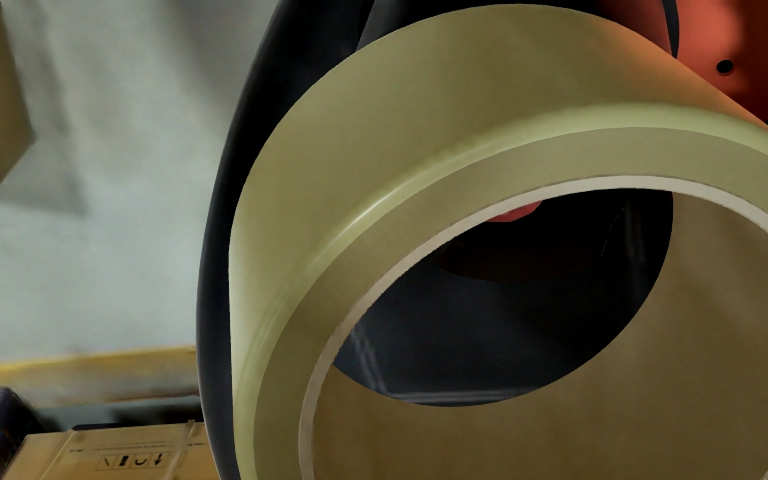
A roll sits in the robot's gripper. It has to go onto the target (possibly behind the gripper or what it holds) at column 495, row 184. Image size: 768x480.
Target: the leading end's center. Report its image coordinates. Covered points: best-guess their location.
(485, 253)
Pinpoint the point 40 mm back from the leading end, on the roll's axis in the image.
(553, 384)
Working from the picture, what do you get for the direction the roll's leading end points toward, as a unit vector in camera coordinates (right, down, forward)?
[-0.17, -0.50, 0.85]
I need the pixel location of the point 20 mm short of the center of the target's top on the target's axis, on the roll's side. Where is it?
(488, 245)
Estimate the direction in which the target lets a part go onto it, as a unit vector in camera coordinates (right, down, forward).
[0.16, -0.65, 0.75]
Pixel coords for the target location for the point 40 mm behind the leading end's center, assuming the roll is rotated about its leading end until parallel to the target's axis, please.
(466, 417)
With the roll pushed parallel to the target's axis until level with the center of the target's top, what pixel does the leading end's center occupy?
(493, 183)
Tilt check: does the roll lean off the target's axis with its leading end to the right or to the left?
Left
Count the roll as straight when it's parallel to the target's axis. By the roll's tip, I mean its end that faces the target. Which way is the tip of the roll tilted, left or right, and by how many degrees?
Left, 19 degrees
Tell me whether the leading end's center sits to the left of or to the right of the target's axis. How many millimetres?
Left, 0.4 mm
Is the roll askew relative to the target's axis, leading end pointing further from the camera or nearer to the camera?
Further
